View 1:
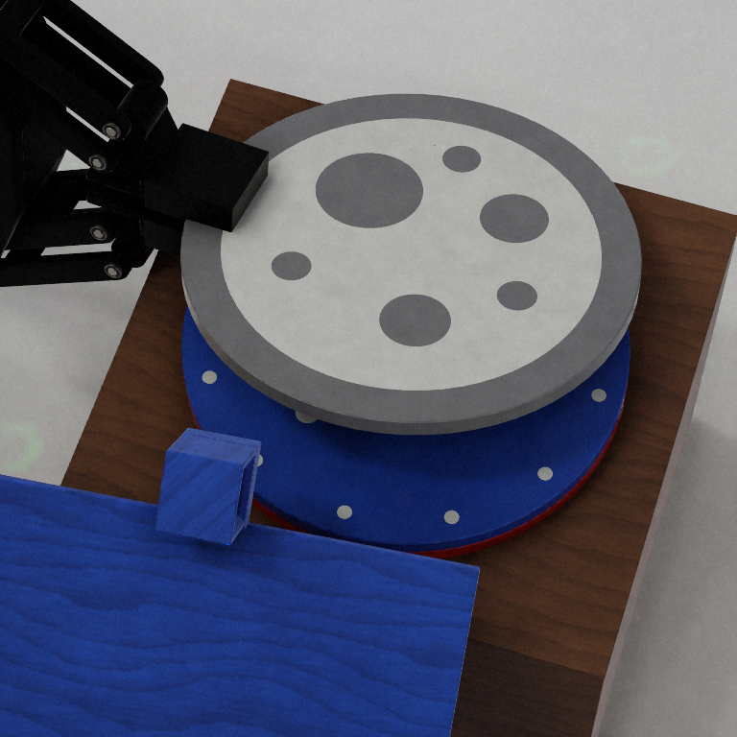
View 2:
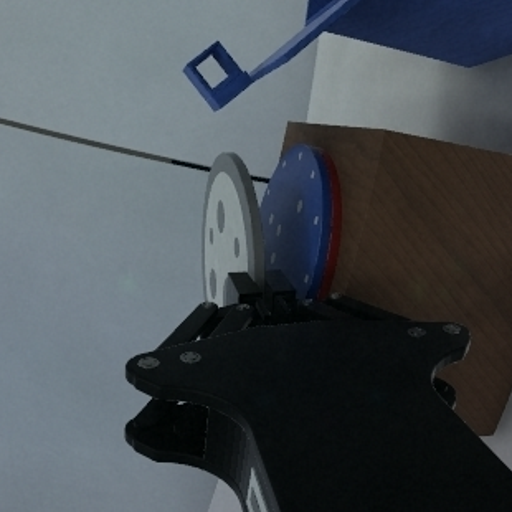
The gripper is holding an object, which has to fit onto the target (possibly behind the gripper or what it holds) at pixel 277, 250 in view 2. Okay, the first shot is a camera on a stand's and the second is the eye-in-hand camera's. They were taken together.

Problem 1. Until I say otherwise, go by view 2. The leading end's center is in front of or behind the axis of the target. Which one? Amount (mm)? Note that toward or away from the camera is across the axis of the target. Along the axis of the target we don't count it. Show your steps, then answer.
View 2: leading end at (232, 262), target at (277, 250)
View 1: leading end at (410, 262), target at (406, 340)
Let g be the gap along the axis, d the offset away from view 2's camera, and s the offset downward in view 2
s ≈ 8.0 mm
In view 2 it looks 17.1 mm out along the axis: 0.95 g + 0.3 d - 0.01 s = 17.1
In view 1 it looks 0.2 mm across the axis (right is positive): 1.0 d + 0.04 s = 0.2
Solving: g = 18.1 mm, d = -0.1 mm
Final answer: 0.1 mm in front

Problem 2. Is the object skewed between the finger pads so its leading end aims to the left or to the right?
Right

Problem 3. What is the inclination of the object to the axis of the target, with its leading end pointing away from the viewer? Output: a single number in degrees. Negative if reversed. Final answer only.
1

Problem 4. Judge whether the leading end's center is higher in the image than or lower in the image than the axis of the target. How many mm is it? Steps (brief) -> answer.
Leading end at (232, 262), target at (277, 250)
Gap along the axis ≈ 18.0 mm
Pushed straight on, it lands at (273, 269)
Its miss has a component of 18.9 px toward the bottom of the picture
Scale that way ≈ 2.37 px/mm
Offset = 18.9 / 2.37 = 8.0 mm
Final answer: 8.0 mm lower
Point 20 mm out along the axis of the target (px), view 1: (408, 291)
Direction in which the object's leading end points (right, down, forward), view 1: [-0.01, 0.67, 0.74]
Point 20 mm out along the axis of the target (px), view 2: (231, 243)
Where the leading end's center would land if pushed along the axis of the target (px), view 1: (408, 307)
